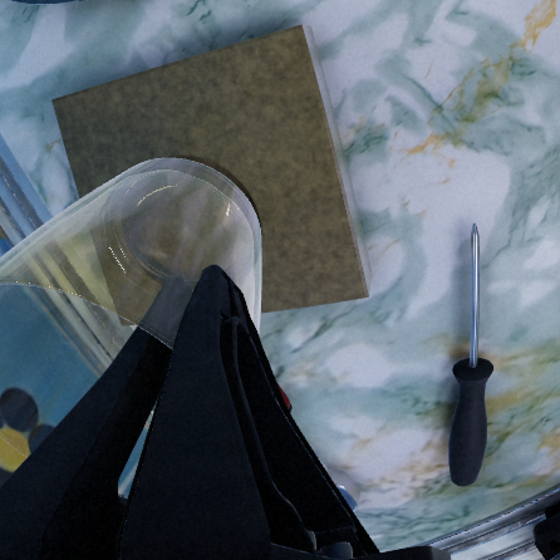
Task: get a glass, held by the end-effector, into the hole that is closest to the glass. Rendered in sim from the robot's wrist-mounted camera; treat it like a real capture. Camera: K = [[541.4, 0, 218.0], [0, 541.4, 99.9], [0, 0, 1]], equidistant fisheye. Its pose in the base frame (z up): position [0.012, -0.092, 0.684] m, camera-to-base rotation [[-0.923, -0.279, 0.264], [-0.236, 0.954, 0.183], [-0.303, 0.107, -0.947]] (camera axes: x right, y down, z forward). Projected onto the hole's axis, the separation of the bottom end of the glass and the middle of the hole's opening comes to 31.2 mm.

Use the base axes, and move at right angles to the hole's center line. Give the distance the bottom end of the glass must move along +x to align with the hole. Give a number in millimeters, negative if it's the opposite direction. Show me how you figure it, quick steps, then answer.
Move right ≈ -9.4 mm, along [-0.97, -0.25, 0.00]
Move down in the image ≈ 11.6 mm, along [-0.25, 0.97, 0.00]
x: -9.4 × -0.97 + 11.6 × -0.25 = 6.2 mm
=> 6.2
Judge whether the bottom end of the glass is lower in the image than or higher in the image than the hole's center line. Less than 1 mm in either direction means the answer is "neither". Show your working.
Leading end at [181, 229], hole at [188, 228]
Gap along the axis ≈ 31.2 mm
Pushed straight in, it lands at [208, 205]
Its miss has a component of 25.0 px up in the image
Scale that way ≈ 2.16 px/mm
Offset = 25.0 / 2.16 = 11.6 mm
=> higher
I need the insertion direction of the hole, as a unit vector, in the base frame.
[0.00, 0.00, -1.00]
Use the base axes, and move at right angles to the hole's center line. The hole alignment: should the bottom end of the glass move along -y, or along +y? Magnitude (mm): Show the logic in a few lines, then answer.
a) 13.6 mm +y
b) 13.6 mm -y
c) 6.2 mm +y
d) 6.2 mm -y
Move right ≈ -9.4 mm, along [-0.97, -0.25, 0.00]
Move down in the image ≈ 11.6 mm, along [-0.25, 0.97, 0.00]
y: -9.4 × -0.25 + 11.6 × 0.97 = 13.6 mm
=> a
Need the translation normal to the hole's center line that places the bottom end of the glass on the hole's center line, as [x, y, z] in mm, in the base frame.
[6.3, 13.5, 0.0]
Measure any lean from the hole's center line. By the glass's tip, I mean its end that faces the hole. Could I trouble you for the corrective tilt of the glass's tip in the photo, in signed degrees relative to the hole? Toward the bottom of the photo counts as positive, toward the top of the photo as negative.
+11°
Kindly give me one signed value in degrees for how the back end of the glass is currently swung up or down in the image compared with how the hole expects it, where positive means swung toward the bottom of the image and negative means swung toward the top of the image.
+11°
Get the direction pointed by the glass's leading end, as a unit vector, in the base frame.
[0.12, -0.17, -0.98]
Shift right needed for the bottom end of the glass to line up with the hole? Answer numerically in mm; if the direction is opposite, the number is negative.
-9.4
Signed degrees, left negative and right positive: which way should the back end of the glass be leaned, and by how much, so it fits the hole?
-4°
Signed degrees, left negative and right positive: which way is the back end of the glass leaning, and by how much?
+4°
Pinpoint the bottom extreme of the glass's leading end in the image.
[187, 292]
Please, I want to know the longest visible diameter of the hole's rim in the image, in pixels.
149 px
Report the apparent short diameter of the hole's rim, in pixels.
131 px
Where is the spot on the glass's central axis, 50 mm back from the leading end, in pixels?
[135, 312]
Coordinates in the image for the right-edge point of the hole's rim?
[261, 236]
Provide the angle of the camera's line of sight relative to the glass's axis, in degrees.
36 degrees
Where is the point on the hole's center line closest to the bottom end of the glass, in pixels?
[159, 254]
